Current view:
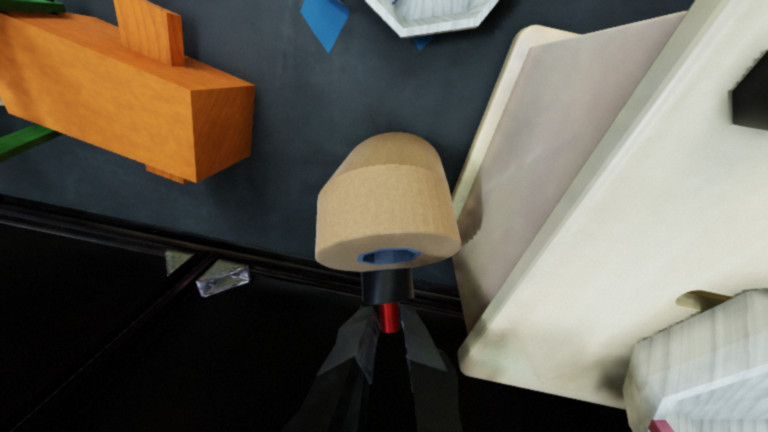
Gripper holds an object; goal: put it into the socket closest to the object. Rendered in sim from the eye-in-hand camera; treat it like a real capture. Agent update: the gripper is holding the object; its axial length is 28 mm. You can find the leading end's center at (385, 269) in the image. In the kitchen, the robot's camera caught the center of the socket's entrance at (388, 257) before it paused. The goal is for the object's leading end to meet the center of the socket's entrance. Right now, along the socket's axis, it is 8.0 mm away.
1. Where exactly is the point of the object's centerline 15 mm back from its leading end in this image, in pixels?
(388, 301)

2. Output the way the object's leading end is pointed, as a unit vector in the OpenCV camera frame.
[-0.09, -0.98, 0.20]

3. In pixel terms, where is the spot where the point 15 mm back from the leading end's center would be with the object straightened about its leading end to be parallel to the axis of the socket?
(387, 301)

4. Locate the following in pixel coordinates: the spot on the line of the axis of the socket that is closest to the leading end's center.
(390, 272)

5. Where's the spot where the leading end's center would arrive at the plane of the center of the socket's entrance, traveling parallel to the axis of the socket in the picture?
(384, 254)

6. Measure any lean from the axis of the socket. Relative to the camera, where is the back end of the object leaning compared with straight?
Away from the camera

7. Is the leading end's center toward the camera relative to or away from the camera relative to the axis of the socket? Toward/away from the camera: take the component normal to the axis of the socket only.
Toward

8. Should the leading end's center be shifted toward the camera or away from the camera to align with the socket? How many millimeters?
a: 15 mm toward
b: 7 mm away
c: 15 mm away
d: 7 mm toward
b

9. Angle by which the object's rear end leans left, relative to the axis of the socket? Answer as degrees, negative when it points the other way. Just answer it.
0

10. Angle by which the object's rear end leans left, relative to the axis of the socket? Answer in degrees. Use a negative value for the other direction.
0
